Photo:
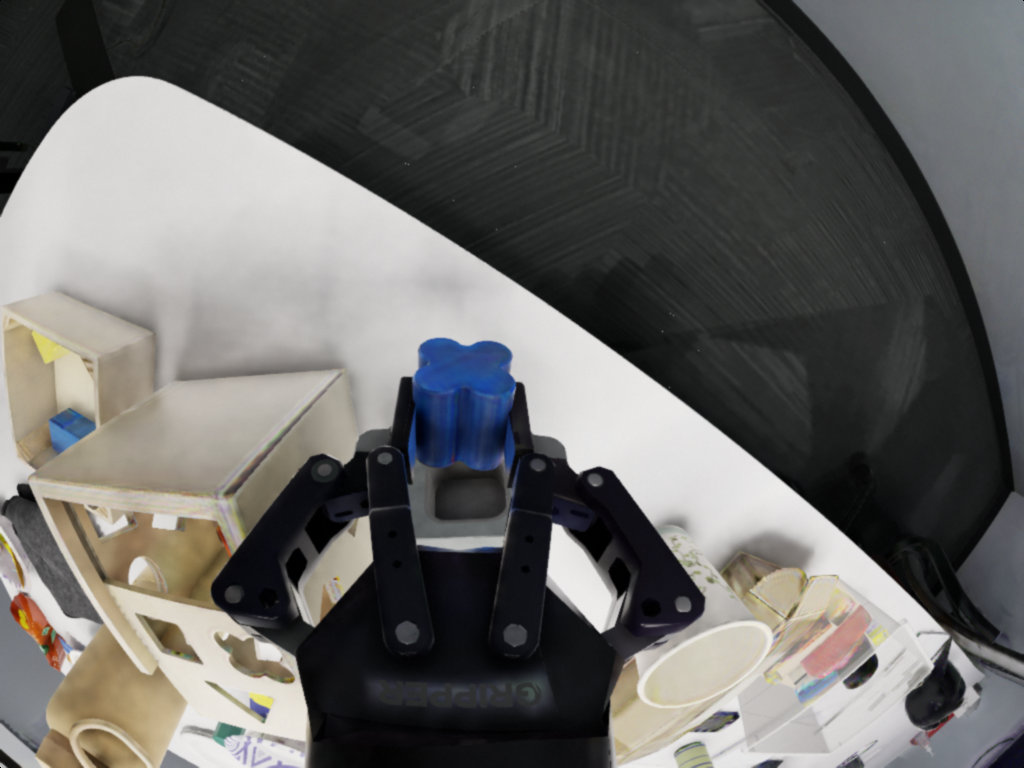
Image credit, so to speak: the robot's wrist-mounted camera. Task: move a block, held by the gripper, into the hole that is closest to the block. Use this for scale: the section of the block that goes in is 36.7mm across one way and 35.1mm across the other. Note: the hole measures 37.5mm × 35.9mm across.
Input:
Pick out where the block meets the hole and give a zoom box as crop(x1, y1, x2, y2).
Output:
crop(370, 340, 640, 610)
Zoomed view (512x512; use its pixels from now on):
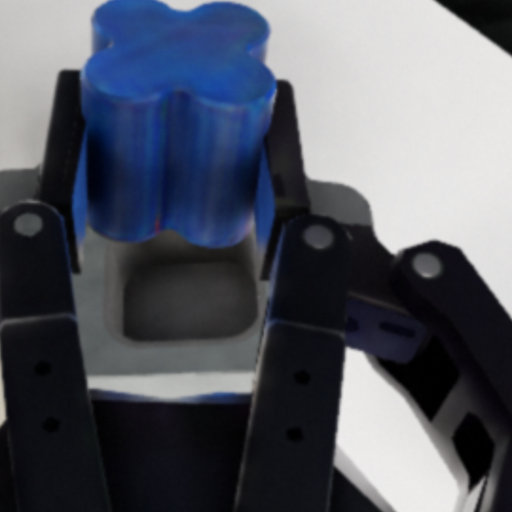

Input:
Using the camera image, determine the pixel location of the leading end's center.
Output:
(169, 189)

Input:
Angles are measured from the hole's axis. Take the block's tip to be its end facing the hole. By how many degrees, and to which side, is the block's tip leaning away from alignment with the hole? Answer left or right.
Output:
9 degrees, left

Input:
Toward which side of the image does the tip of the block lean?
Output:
Left

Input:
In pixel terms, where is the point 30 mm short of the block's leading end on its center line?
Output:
(176, 84)

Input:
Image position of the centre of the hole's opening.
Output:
(183, 278)

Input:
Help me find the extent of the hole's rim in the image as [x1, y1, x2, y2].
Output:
[110, 220, 259, 341]

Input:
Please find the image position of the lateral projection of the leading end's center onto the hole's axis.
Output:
(169, 196)

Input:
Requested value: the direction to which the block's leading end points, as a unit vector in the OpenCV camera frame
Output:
[-0.12, 0.78, 0.61]

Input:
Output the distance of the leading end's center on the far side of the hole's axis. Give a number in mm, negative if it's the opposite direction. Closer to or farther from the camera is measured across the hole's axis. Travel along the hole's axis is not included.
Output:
2.1

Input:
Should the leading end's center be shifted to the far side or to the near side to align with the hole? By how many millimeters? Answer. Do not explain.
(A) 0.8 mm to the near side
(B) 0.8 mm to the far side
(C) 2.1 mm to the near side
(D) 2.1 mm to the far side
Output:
C

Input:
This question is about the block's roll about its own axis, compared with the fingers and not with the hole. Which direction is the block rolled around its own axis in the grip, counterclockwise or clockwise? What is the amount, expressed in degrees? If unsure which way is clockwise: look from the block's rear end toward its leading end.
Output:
Clockwise, 1°

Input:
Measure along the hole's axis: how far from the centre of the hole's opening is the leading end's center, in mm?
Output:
34.3 mm

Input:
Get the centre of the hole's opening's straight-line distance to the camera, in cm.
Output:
21.5 cm

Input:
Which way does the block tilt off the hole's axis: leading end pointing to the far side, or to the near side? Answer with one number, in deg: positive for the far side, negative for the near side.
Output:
-5

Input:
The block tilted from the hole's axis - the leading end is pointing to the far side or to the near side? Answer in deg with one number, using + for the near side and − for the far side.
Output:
5
